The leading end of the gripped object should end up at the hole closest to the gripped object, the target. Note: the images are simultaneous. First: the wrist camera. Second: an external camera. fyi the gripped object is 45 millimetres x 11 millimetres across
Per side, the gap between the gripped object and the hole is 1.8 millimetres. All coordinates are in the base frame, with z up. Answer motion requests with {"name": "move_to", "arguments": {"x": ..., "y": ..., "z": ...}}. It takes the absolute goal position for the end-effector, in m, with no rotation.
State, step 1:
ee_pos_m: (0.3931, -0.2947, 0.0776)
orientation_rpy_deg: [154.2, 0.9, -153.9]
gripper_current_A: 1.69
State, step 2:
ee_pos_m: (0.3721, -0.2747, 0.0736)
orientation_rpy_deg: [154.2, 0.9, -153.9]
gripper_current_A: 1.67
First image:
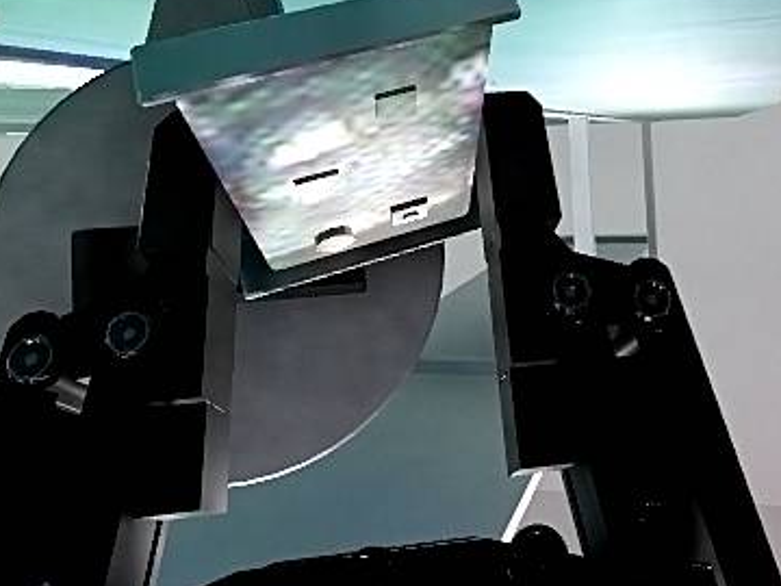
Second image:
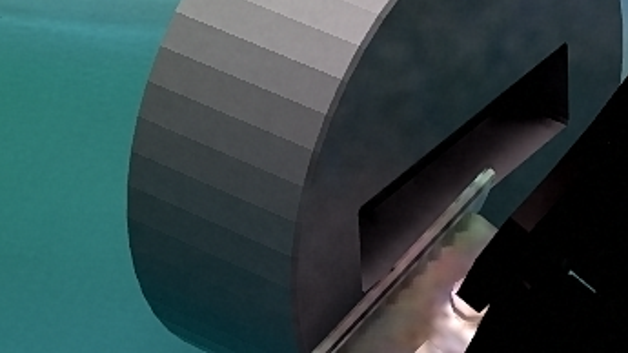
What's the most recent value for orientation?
[154.2, 0.9, -153.9]
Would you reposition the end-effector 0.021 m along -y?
{"name": "move_to", "arguments": {"x": 0.3721, "y": -0.2957, "z": 0.0736}}
